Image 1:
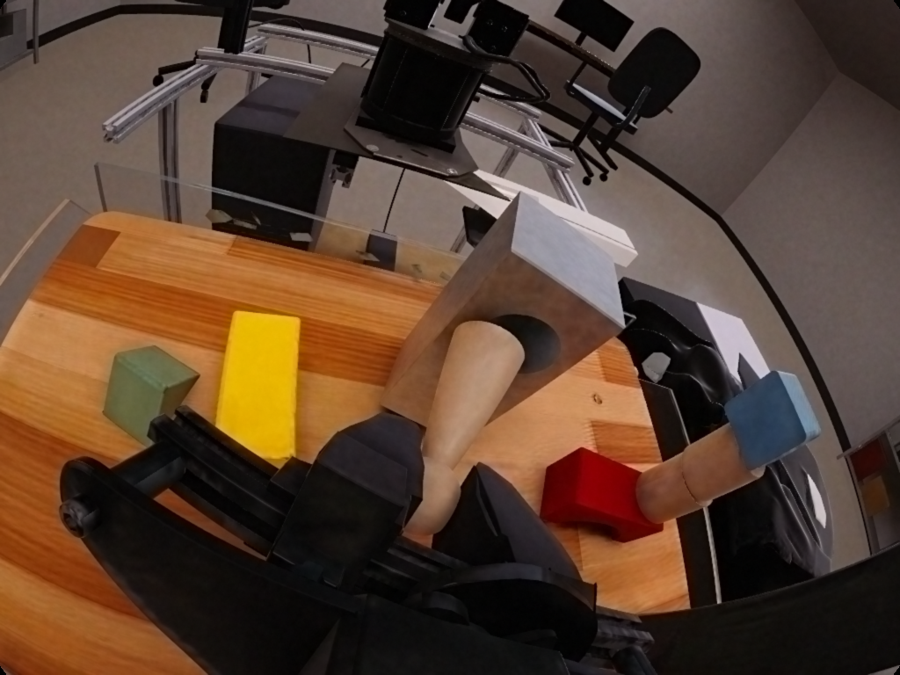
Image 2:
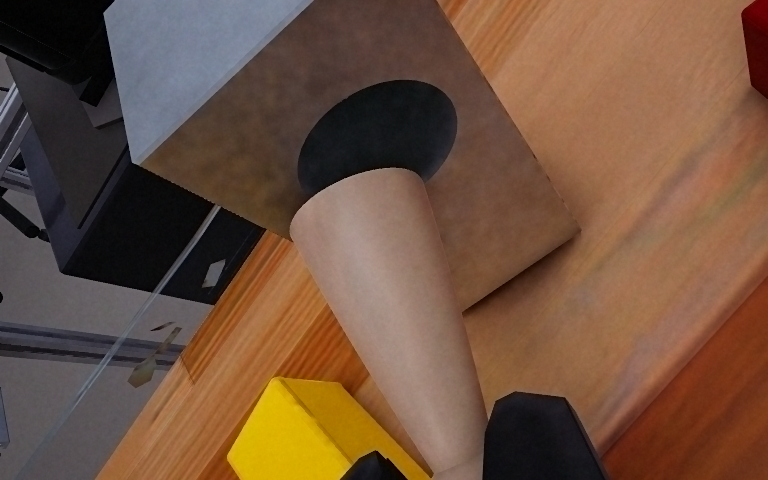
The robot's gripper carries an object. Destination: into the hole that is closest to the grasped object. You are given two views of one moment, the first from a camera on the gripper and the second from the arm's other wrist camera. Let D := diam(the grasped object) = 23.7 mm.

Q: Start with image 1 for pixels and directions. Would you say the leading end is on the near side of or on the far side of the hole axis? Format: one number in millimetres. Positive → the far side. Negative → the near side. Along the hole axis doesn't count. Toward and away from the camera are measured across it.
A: -1.5

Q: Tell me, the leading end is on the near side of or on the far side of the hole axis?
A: near side

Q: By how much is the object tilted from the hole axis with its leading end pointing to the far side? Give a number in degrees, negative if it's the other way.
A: -5

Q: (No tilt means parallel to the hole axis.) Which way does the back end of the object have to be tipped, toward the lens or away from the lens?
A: Toward the lens

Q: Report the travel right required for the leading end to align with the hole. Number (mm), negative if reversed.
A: 9.3

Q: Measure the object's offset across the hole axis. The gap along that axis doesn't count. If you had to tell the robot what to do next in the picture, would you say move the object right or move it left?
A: I'd say move it right.

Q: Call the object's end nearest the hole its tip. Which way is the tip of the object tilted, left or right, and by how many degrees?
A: Right, 10 degrees

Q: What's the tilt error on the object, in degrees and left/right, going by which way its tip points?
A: 10° right
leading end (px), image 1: (488, 347)
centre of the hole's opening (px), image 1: (518, 346)
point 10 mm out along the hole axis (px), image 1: (515, 370)
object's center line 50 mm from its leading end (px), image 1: (422, 493)
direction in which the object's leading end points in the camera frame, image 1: [0.38, -0.73, 0.57]
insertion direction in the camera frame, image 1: [0.21, -0.71, 0.67]
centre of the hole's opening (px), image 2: (380, 153)
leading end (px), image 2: (357, 211)
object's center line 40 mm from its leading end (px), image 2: (459, 449)
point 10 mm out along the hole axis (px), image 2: (405, 197)
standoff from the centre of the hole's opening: 4.0 mm
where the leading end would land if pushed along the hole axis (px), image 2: (349, 194)
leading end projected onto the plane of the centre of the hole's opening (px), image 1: (490, 338)

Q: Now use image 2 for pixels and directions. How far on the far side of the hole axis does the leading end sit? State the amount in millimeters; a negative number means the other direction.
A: 5.5

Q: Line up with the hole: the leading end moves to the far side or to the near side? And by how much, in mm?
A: near side, 5.5 mm

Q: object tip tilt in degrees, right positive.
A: 4

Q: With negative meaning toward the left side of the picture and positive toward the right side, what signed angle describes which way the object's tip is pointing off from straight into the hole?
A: +4°

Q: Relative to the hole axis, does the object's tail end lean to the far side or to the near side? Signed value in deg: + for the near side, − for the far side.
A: -11

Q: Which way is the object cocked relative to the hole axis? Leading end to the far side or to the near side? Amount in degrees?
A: near side, 11°
